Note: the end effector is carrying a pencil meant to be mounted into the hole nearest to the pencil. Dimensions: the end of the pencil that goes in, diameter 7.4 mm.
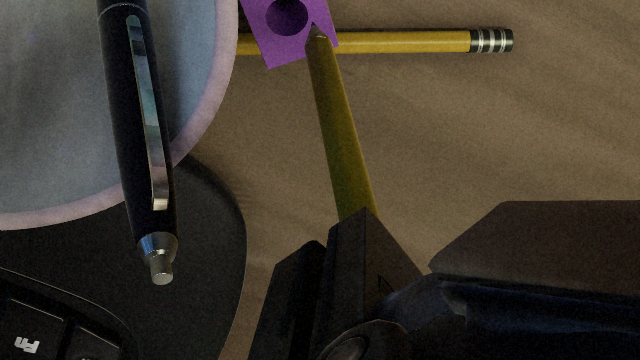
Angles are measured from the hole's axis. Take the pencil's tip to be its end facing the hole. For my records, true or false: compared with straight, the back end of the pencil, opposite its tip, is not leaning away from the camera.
True
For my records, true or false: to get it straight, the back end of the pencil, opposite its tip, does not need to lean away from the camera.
False
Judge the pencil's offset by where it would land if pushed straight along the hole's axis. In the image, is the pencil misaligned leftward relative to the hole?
No
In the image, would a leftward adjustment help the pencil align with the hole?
Yes
